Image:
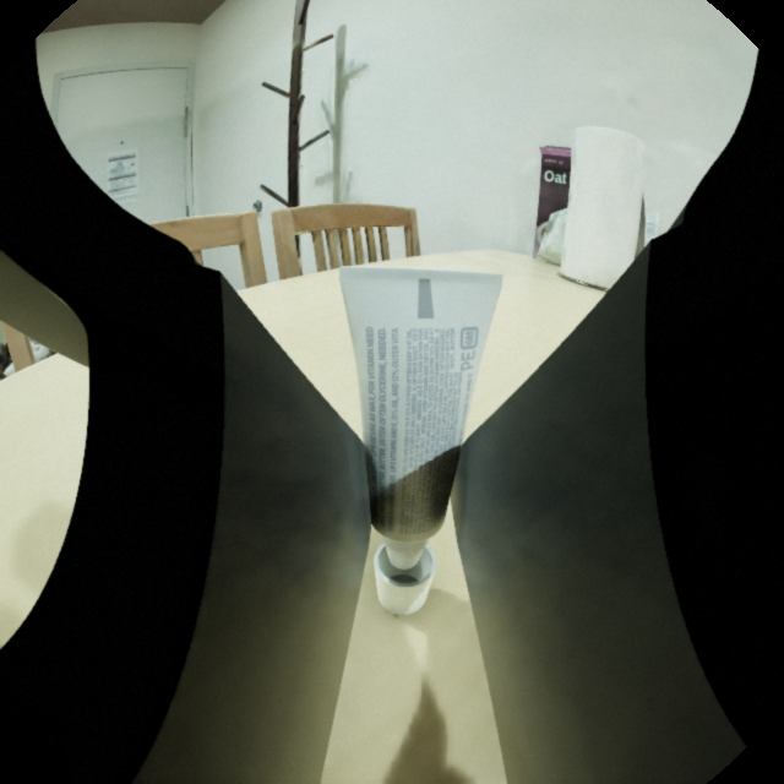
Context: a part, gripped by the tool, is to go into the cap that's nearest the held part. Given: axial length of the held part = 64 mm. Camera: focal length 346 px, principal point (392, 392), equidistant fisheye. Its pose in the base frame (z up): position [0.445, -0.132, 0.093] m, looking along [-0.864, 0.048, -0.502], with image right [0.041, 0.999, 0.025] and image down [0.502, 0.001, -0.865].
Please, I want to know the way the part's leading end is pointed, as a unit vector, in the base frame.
[0.07, -0.01, -1.00]
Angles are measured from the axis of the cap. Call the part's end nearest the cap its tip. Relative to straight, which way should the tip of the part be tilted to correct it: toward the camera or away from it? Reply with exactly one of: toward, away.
away
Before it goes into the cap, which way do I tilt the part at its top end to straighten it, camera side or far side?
Camera side
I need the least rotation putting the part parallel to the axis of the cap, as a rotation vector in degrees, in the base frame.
[1, 4, 0]
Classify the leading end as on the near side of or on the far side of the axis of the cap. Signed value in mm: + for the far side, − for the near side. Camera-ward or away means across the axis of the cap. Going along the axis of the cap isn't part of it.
-0.2
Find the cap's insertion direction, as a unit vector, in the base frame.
[0.00, 0.00, -1.00]
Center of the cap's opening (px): (405, 560)
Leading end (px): (403, 559)
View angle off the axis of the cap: 32°
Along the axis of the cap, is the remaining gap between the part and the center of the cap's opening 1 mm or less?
Yes
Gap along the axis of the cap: 0.9 mm
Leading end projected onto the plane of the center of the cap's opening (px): (403, 561)
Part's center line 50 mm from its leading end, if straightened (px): (419, 367)
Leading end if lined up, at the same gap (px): (405, 558)
